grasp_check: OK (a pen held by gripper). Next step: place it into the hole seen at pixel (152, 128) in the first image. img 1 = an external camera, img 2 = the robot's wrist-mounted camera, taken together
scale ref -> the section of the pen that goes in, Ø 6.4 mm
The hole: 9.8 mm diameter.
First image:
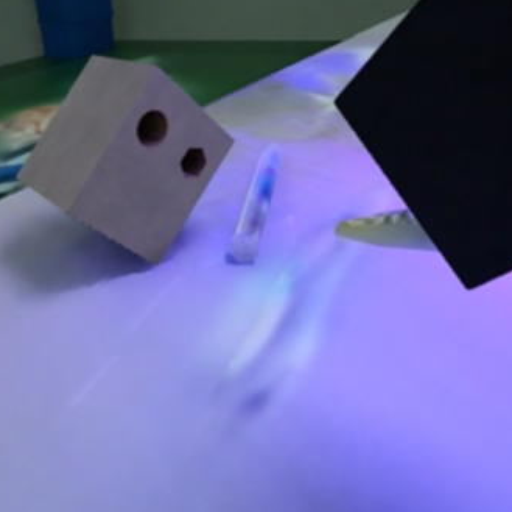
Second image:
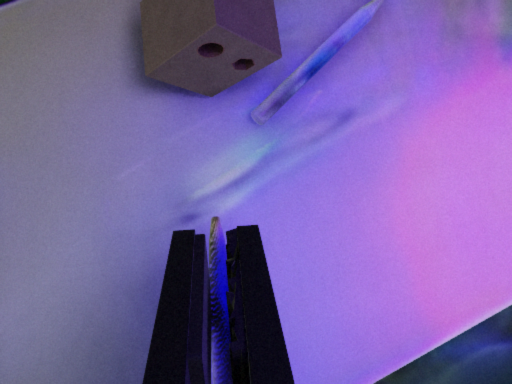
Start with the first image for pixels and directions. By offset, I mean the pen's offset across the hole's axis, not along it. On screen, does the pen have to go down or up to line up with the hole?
Up

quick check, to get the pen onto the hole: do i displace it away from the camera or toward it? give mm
away from the camera, 2 mm

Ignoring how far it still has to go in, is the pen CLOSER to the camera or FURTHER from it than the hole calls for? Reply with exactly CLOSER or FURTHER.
CLOSER

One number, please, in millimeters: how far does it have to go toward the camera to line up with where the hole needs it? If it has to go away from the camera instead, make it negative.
-2 mm

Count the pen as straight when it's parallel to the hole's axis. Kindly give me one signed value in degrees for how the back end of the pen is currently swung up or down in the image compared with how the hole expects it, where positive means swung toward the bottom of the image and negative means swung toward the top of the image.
-18°

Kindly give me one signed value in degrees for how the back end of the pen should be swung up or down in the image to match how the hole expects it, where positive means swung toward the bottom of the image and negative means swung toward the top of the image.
+18°

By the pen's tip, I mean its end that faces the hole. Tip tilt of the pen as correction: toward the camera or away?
As correction, the tip should be tilted 12° toward the camera.

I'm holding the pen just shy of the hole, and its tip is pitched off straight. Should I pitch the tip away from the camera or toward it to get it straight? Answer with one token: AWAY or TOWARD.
TOWARD

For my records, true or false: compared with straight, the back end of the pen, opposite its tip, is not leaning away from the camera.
True
